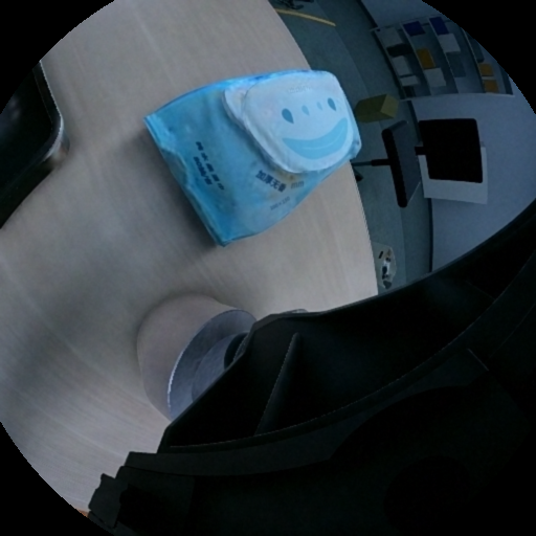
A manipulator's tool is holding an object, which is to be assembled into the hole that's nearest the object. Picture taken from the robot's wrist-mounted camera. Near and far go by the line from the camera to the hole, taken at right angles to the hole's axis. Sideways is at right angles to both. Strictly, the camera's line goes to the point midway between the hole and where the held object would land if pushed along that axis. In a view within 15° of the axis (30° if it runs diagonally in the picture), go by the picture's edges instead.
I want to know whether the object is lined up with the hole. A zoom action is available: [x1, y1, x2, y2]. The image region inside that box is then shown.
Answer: [110, 250, 370, 510]
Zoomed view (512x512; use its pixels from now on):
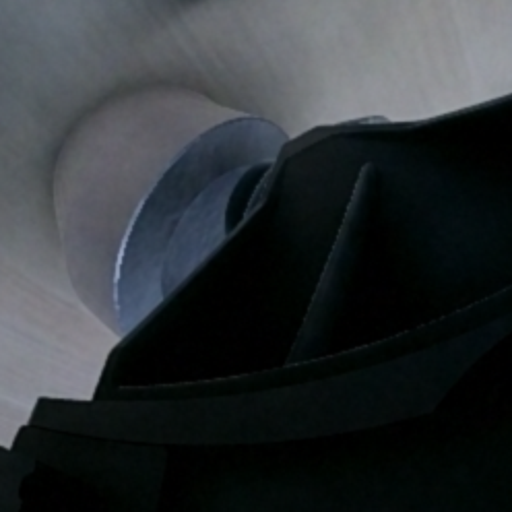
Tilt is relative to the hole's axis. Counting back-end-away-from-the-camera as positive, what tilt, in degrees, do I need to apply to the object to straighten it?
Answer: 5.3 degrees
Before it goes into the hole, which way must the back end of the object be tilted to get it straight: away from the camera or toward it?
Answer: The back end must be tilted 5.3° away from the camera.
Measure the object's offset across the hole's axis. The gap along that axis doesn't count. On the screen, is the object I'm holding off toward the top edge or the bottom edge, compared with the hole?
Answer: top
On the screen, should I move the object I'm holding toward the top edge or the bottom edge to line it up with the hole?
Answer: bottom
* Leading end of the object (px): (262, 208)
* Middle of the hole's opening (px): (229, 250)
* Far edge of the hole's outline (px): (268, 263)
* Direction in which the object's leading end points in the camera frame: [-0.82, -0.08, 0.57]
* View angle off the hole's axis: 58.3°
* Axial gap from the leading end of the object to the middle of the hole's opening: 12.5 mm
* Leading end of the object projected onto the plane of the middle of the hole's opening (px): (232, 195)
